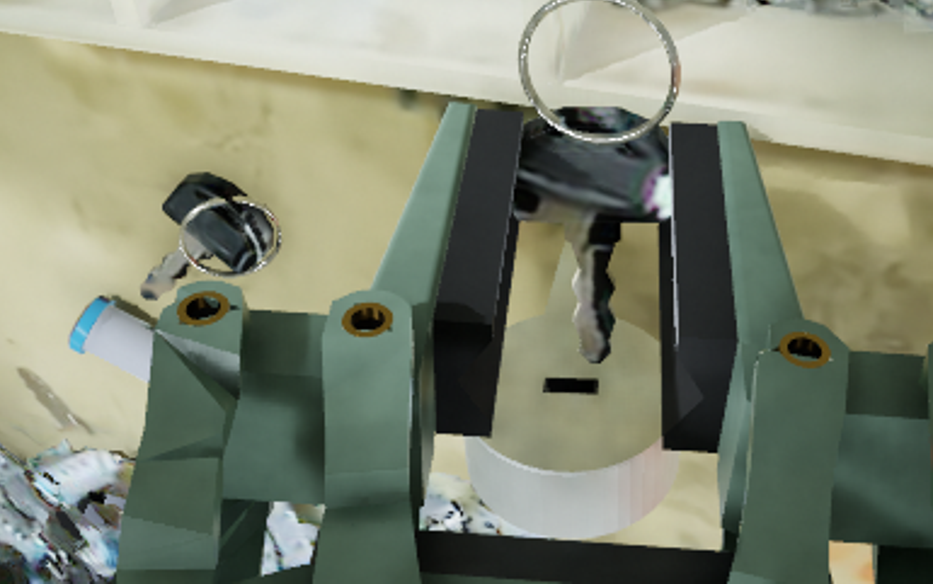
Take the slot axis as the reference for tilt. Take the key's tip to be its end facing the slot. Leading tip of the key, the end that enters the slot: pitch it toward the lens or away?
Toward the lens
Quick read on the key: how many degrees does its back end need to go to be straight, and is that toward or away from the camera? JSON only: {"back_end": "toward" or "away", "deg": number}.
{"back_end": "away", "deg": 2}
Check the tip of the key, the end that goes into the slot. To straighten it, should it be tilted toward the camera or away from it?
Toward the camera
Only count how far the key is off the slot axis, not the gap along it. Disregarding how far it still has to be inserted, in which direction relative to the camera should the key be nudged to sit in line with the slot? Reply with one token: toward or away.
away
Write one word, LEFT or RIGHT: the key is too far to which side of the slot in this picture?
RIGHT
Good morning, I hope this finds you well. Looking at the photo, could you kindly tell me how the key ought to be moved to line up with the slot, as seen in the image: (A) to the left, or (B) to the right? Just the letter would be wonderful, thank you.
A
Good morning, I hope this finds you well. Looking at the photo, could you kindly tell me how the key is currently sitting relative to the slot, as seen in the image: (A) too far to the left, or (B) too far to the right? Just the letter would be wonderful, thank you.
B
